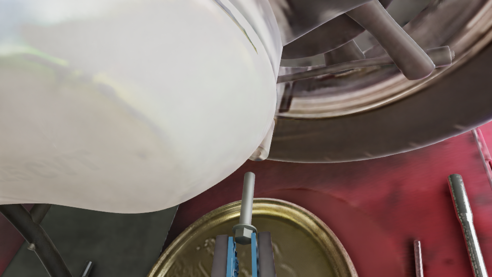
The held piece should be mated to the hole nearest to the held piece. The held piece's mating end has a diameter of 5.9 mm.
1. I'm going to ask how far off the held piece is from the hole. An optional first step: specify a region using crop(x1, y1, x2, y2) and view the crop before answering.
crop(190, 120, 300, 230)
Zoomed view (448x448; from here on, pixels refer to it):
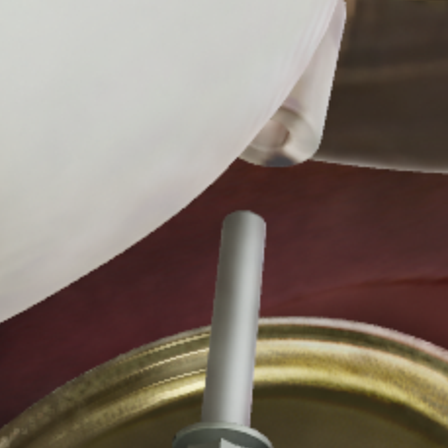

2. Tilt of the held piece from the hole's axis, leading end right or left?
Left

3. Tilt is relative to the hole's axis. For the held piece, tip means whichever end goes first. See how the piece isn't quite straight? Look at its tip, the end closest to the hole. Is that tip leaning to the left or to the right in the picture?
Left

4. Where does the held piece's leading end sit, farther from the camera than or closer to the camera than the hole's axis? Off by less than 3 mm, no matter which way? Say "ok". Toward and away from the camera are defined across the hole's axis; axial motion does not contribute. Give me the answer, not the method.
Farther

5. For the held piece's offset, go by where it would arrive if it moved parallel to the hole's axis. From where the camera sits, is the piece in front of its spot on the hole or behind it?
behind

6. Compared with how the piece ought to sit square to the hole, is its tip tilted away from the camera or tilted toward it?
Away from the camera
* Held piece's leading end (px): (244, 221)
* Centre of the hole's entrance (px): (266, 135)
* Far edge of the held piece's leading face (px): (241, 235)
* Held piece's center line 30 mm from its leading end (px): (225, 417)
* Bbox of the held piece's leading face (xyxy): [223, 208, 266, 235]
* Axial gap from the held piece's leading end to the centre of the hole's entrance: 11.8 mm
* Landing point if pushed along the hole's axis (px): (259, 154)
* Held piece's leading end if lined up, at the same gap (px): (251, 203)
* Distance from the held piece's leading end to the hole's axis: 4.6 mm
